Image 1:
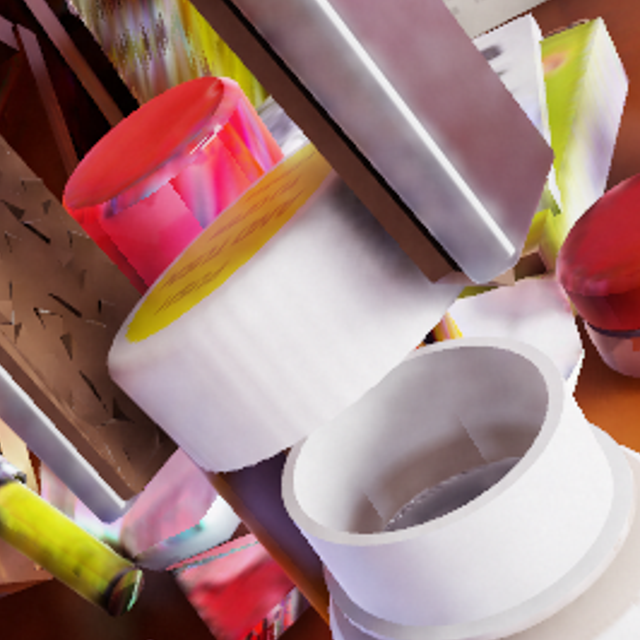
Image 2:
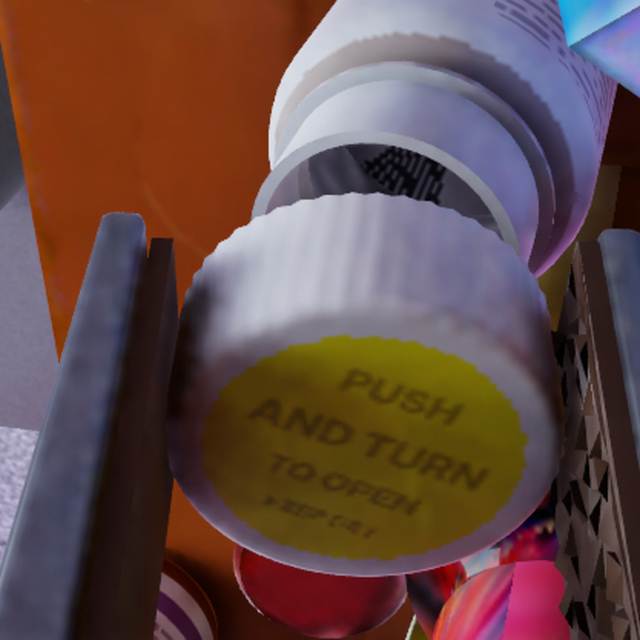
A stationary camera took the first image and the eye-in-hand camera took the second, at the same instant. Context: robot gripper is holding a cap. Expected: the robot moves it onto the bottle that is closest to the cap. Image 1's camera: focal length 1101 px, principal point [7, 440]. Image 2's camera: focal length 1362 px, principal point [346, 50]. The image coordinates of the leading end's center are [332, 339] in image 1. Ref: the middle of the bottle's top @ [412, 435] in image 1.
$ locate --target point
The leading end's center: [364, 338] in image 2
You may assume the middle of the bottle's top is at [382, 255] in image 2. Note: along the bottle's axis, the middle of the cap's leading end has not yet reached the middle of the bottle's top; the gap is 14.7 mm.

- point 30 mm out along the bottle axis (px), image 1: [275, 217]
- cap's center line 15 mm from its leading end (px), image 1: [232, 235]
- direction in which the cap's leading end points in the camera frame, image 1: [0.71, 0.68, 0.16]
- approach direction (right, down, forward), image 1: [0.59, 0.69, 0.41]
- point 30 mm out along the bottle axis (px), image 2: [302, 429]
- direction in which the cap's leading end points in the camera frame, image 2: [0.02, -0.53, 0.85]
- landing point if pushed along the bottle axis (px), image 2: [398, 261]
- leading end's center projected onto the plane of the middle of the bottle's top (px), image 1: [396, 438]
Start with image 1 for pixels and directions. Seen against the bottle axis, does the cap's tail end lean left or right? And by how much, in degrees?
left, 10°
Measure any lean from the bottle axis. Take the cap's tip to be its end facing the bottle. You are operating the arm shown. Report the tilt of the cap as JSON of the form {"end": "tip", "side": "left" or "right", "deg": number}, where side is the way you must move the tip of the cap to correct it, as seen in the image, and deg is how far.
{"end": "tip", "side": "left", "deg": 10}
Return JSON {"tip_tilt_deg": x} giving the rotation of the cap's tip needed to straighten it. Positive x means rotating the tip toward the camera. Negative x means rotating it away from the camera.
{"tip_tilt_deg": -13}
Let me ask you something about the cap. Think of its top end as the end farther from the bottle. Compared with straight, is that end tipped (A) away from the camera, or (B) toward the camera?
A
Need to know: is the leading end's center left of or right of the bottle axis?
left
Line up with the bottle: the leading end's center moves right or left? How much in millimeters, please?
right, 1.6 mm
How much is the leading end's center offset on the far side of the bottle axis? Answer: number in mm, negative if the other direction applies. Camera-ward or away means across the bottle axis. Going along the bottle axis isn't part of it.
1.0
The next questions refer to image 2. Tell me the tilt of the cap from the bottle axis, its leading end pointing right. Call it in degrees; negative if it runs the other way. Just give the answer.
-16
